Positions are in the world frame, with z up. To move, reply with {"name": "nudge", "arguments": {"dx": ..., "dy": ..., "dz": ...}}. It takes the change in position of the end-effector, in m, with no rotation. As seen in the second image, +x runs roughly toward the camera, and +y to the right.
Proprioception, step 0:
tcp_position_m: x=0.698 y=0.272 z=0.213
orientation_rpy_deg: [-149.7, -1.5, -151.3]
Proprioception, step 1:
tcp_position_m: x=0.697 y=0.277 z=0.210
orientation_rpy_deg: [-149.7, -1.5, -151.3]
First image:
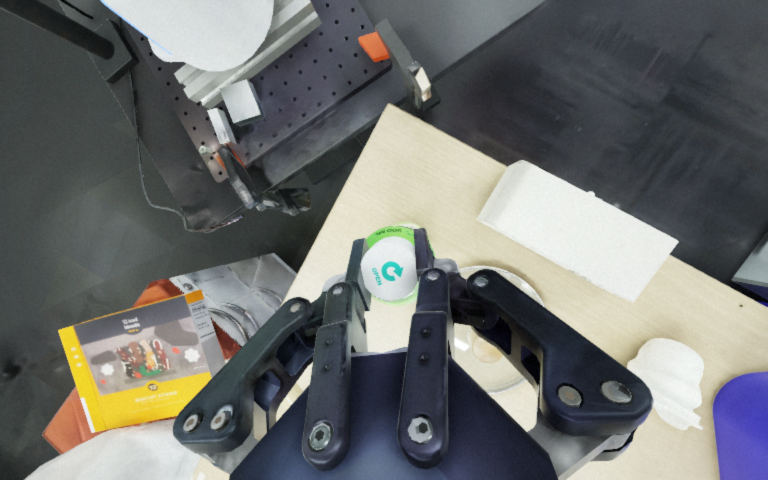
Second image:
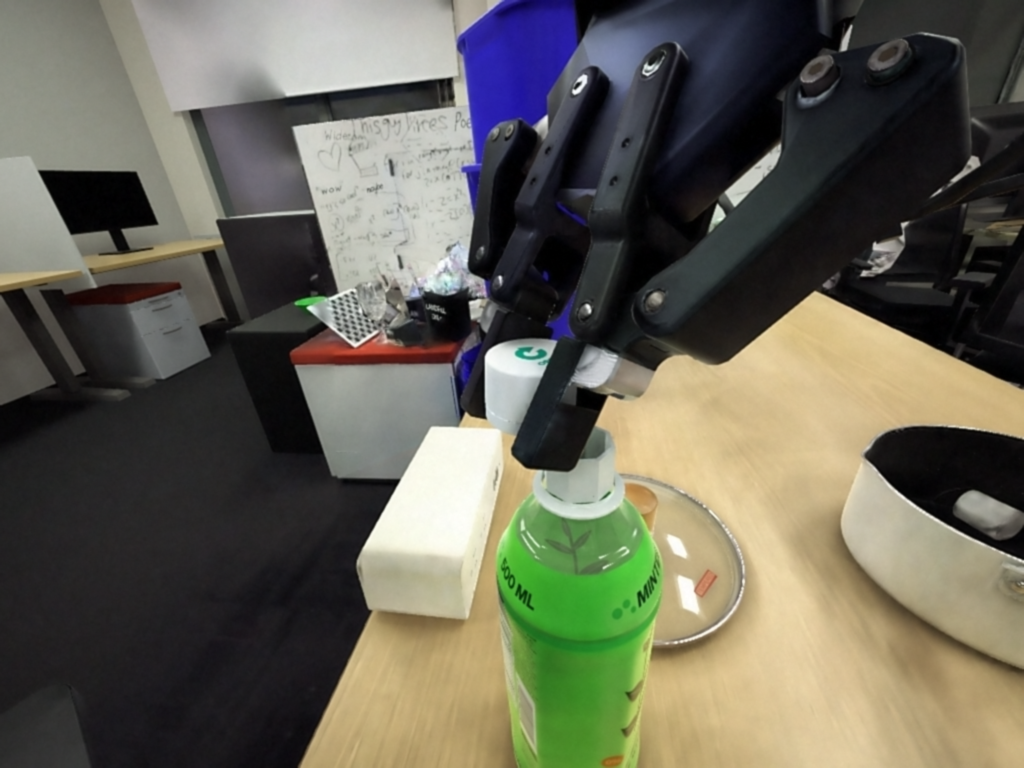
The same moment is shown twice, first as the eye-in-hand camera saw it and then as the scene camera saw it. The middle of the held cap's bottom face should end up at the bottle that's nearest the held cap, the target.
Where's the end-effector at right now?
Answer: x=0.697 y=0.277 z=0.210

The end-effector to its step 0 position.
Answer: {"name": "nudge", "arguments": {"dx": 0.001, "dy": -0.005, "dz": 0.003}}

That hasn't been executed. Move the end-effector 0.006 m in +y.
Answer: {"name": "nudge", "arguments": {"dx": 0.000, "dy": 0.006, "dz": 0.000}}

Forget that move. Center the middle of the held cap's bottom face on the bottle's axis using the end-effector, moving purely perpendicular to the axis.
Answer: {"name": "nudge", "arguments": {"dx": 0.000, "dy": 0.015, "dz": 0.000}}
